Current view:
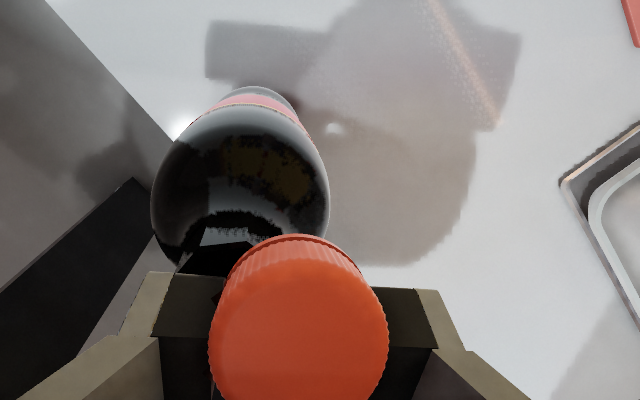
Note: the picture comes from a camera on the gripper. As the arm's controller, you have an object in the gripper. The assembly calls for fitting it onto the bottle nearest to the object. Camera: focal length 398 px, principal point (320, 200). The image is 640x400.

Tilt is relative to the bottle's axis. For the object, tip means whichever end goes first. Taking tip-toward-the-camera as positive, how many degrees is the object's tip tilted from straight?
-14 degrees
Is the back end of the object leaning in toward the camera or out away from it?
toward
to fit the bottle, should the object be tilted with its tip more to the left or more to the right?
left
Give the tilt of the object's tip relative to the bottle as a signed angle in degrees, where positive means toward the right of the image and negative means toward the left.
+2°
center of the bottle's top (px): (231, 292)
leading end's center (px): (294, 304)
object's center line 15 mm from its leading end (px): (299, 334)
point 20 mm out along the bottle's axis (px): (221, 356)
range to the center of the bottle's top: 9.1 cm
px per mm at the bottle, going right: 4.7
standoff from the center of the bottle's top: 5.0 mm
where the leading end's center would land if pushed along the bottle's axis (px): (293, 291)
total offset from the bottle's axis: 13.4 mm
